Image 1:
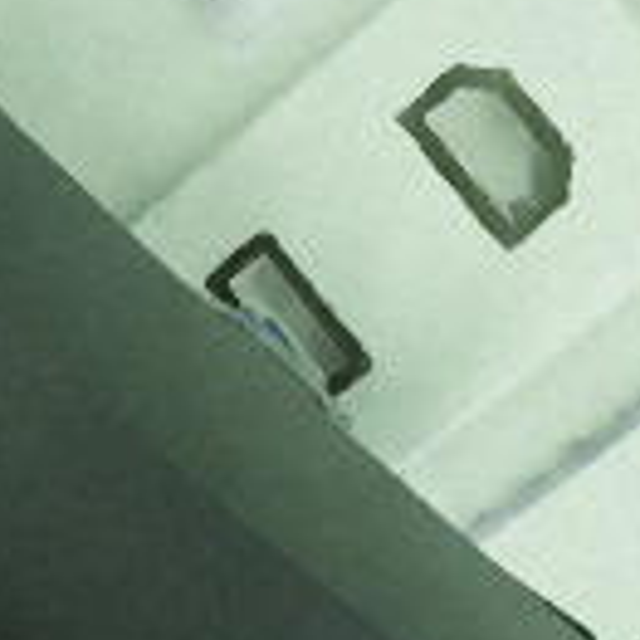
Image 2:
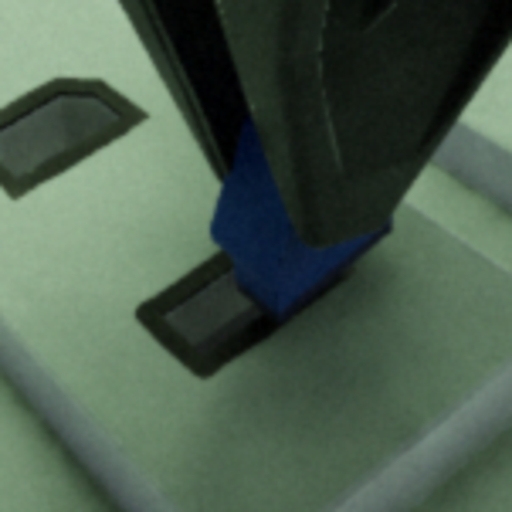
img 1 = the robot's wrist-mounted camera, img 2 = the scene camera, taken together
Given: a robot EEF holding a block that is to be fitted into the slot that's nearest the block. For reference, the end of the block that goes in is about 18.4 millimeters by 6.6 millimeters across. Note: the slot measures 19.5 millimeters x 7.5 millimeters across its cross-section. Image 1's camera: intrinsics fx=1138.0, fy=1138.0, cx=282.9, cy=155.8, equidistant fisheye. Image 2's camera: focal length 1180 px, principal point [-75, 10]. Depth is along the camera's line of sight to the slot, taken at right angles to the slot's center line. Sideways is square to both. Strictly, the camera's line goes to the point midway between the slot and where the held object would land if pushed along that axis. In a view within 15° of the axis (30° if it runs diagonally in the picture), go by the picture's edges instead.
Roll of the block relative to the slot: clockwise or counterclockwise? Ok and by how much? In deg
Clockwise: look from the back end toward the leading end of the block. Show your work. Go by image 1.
Across its leading end, its midline runs from [254, 332] to [335, 440]
Matched to the slot, that would run from [255, 331] to [334, 440]
So it's rolled about 1° counterclockwise
So: Counterclockwise, 1°

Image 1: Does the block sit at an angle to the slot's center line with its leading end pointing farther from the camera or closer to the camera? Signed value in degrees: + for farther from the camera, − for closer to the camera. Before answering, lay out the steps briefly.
If it were straight, the block would be seen about 18° from end-on
It's seen about 20° from end-on
Its back end leans 20 - 18 = 2° farther from the camera, so its leading end points closer to the camera
So: -2

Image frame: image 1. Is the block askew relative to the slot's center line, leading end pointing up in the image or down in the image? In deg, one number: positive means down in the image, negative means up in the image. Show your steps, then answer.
Leading end at [294, 386]
10 mm back along its center line: [268, 393]
If it were straight, that would be at [274, 400]
The difference has a component of 8.4 px up in the image
At about 7.86 px/mm, that's 8.4 / 7.86 = 1.1 mm
Its back end leans asin(1.1 / 10) = 6° that way, so its leading end points down in the image
So: 6
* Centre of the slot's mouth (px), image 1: [286, 322]
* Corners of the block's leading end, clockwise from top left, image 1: [237, 346], [272, 317], [353, 425], [316, 454]
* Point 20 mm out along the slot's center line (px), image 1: [243, 344]
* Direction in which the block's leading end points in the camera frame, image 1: [0.34, 0.09, 0.94]
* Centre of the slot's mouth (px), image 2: [243, 291]
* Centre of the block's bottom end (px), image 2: [314, 259]
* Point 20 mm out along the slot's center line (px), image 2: [244, 174]
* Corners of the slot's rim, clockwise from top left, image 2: [158, 314], [280, 231], [327, 268], [203, 356]
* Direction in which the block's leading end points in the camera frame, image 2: [0.24, 0.72, 0.65]
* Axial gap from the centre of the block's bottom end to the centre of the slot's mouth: 3.3 mm
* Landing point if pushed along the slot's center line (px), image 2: [313, 277]
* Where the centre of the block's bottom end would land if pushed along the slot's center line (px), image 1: [300, 381]

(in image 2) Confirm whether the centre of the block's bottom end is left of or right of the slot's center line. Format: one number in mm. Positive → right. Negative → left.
7.8

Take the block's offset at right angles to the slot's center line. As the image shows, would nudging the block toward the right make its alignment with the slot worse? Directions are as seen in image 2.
Yes
